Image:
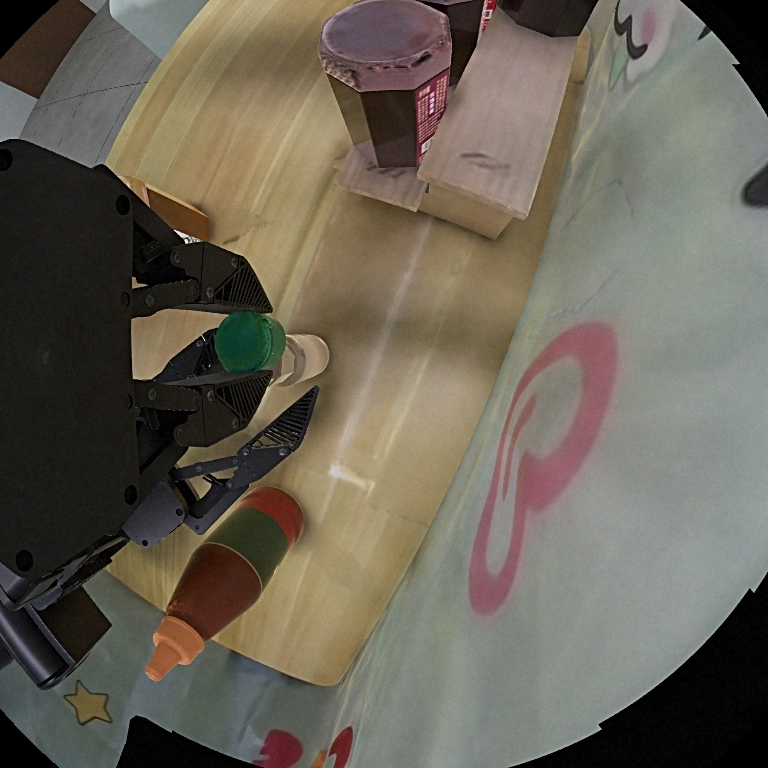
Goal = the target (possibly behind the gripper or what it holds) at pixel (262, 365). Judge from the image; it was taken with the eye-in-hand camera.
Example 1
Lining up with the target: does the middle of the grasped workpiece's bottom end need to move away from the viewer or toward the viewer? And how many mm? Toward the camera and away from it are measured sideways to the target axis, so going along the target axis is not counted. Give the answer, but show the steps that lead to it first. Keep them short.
Leading end at [261, 341], target at [262, 365]
Gap along the axis ≈ 5.4 mm
Pushed straight on, it lands at [264, 341]
Its miss has a component of 5.2 px toward the viewer
Scale that way ≈ 1.44 px/mm
Offset = 5.2 / 1.44 = 3.6 mm
Answer: away, 3.6 mm

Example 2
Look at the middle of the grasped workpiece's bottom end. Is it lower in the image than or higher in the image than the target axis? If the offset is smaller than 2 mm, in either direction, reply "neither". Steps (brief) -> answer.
Leading end at [261, 341], target at [262, 365]
Gap along the axis ≈ 5.4 mm
Pushed straight on, it lands at [264, 341]
Its miss has a component of 23.3 px toward the top of the picture
Scale that way ≈ 1.62 px/mm
Offset = 23.3 / 1.62 = 14.4 mm
Answer: higher
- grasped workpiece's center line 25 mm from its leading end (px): [241, 342]
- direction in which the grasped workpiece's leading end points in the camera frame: [0.10, -0.13, 0.99]
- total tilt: 1°
